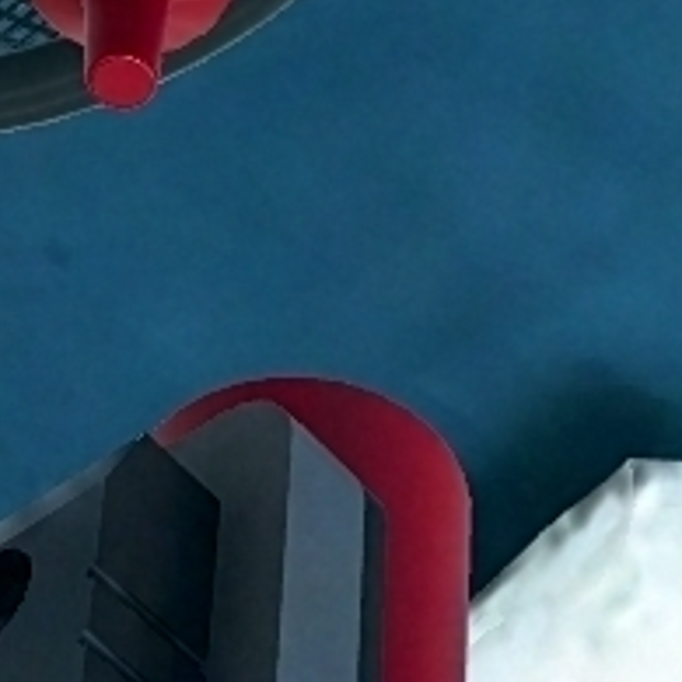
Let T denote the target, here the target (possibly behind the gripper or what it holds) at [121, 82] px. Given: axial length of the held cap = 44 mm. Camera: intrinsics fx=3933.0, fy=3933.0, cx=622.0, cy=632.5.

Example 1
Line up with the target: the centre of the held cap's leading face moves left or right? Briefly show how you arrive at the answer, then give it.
Leading end at (296, 510), target at (121, 82)
Gap along the axis ≈ 33.0 mm
Pushed straight on, it lands at (311, 128)
Its miss has a component of 193.2 px right
Scale that way ≈ 17.9 px/mm
Offset = 193.2 / 17.9 = 10.8 mm
Answer: Left
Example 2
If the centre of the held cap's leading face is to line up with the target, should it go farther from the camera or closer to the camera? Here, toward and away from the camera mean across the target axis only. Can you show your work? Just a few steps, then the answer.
Leading end at (296, 510), target at (121, 82)
Gap along the axis ≈ 33.0 mm
Pushed straight on, it lands at (311, 128)
Its miss has a component of 28.6 px farther from the camera
Scale that way ≈ 14.66 px/mm
Offset = 28.6 / 14.66 = 2.0 mm
Answer: Closer
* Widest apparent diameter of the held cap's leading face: 351 px
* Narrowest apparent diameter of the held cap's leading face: 266 px
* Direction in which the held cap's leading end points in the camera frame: [-0.05, -0.67, 0.74]
